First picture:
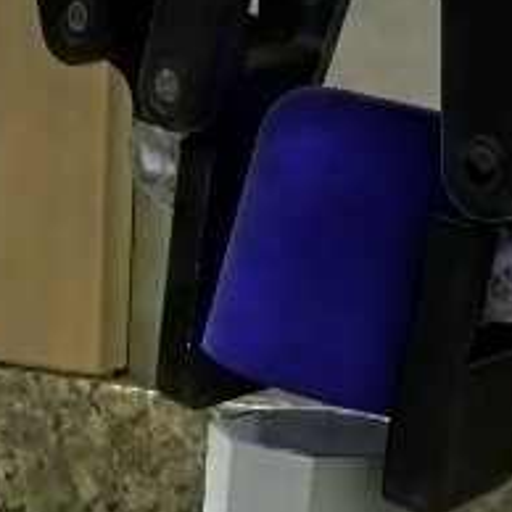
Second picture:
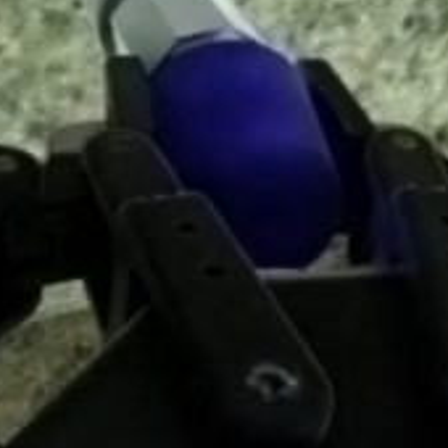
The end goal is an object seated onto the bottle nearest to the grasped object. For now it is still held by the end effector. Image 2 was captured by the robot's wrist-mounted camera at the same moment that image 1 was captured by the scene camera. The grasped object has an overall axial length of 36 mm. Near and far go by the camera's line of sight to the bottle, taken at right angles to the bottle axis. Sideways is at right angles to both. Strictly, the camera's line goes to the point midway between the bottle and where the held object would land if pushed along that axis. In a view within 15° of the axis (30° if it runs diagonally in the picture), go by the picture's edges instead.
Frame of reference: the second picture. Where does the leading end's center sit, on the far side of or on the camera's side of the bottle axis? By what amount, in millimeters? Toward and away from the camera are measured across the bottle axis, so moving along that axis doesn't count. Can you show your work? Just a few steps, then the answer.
The second picture: leading end at (222, 114), bottle at (210, 90)
The first picture: leading end at (332, 375), bottle at (322, 430)
Let g be the gap along the axis, d the offset away from the second picture's camera, and s the offset to the right in the second picture
s ≈ -0.7 mm
In the second picture it looks 5.5 mm out along the axis: 0.59 g + 0.81 d = 5.5
In the first picture it looks 7.5 mm out along the axis: 0.98 g + 0.21 d + 0.01 s = 7.5
Solving: g = 7.4 mm, d = 1.4 mm
Answer: 1.4 mm to the far side

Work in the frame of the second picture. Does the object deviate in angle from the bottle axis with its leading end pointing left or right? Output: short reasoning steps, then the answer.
Leading end at (222, 114)
30 mm back along its center line: (246, 217)
If it were straight, that would be at (277, 203)
The difference has a component of 33.6 px left
At about 5.66 px/mm, that's 33.6 / 5.66 = 5.9 mm
Its tail end leans asin(5.9 / 30) = 11° that way, so its leading end points right
Answer: right

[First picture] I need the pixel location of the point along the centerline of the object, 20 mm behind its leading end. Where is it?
(374, 230)

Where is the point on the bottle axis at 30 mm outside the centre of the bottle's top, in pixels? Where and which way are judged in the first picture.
(338, 205)

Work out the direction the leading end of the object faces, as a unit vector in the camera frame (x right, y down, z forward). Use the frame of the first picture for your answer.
[-0.21, 0.93, 0.31]

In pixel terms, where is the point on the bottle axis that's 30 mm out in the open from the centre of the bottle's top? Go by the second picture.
(262, 171)

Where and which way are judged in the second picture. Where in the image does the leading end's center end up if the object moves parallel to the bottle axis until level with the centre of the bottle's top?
(211, 96)

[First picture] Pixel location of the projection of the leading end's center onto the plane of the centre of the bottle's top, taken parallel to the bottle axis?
(328, 428)

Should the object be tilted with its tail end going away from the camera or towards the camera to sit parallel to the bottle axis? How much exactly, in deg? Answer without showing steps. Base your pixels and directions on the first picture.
1 deg away

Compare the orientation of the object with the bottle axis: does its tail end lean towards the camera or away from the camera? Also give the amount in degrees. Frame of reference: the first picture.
1 deg towards
